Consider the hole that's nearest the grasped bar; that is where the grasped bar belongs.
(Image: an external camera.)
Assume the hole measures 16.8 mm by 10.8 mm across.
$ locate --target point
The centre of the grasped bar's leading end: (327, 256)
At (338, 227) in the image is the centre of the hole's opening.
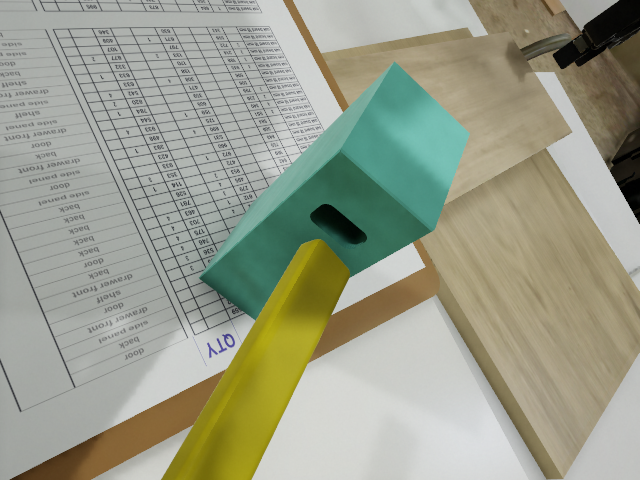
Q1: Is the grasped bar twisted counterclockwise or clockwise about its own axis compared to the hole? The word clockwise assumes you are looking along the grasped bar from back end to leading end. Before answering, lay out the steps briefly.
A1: Across its leading end, its midline runs from (311, 237) to (343, 274)
Matched to the hole, that would run from (307, 239) to (347, 272)
So it's rolled about 13° clockwise
Answer: clockwise
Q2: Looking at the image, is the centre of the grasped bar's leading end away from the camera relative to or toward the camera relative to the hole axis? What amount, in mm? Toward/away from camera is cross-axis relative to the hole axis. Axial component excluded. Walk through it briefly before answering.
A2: Leading end at (327, 256), hole at (338, 227)
Gap along the axis ≈ 12.3 mm
Pushed straight in, it lands at (343, 225)
Its miss has a component of 4.1 px toward the camera
Scale that way ≈ 2.27 px/mm
Offset = 4.1 / 2.27 = 1.8 mm
Answer: 1.8 mm toward
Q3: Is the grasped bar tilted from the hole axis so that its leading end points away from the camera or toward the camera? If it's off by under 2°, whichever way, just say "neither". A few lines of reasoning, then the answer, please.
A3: If it were straight, the grasped bar would be seen about 53° from end-on
It's seen about 53° from end-on
Its back end leans 53 - 53 = 0°
Answer: neither
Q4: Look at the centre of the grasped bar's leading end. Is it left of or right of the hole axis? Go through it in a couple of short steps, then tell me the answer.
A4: Leading end at (327, 256), hole at (338, 227)
Gap along the axis ≈ 12.3 mm
Pushed straight in, it lands at (343, 225)
Its miss has a component of 4.3 px right
Scale that way ≈ 3.5 px/mm
Offset = 4.3 / 3.5 = 1.2 mm
Answer: right
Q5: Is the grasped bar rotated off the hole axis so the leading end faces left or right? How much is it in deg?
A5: 0°
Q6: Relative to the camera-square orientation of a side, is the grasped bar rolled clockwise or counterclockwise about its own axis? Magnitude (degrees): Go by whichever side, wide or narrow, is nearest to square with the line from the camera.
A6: 31° clockwise
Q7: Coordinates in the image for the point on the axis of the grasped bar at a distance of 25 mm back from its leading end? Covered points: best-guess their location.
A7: (288, 329)
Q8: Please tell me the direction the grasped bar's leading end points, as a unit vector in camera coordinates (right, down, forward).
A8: [0.39, -0.68, 0.62]
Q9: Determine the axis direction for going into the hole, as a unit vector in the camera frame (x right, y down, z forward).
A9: [0.38, -0.69, 0.61]
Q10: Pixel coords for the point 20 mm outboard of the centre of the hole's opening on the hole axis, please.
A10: (310, 278)
